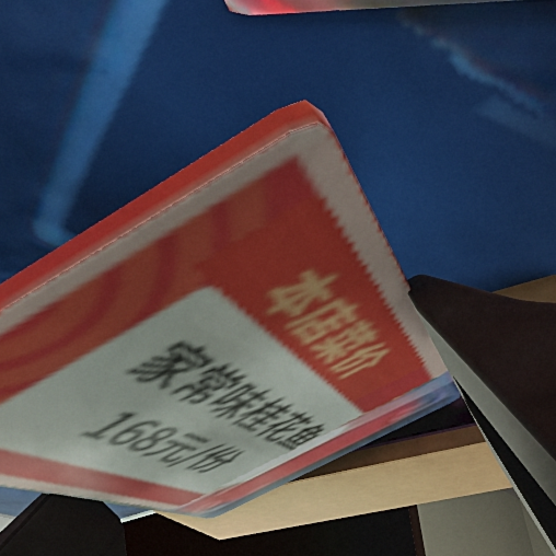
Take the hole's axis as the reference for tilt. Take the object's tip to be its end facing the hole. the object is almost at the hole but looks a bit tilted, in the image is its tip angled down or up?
its tip is angled up.
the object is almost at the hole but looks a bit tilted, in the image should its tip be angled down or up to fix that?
its tip should be angled down.
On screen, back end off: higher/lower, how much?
Lower, 9°
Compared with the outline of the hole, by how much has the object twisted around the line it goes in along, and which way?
Anticlockwise, 14°.
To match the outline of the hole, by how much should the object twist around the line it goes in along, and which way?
Clockwise, 14°.
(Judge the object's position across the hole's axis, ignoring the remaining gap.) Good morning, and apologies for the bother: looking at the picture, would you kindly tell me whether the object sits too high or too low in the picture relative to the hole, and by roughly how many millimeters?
Too low, by 5.1 mm
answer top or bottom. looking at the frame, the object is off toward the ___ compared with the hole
bottom
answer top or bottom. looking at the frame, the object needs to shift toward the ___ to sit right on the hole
top
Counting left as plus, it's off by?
-0.8 mm
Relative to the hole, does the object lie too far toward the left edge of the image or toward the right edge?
It lies too far toward the right edge.
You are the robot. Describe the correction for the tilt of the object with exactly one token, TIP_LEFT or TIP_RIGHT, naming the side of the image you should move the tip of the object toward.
TIP_RIGHT
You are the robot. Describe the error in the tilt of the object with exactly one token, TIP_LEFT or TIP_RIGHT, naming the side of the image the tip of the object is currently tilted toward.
TIP_LEFT
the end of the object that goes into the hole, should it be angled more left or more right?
right
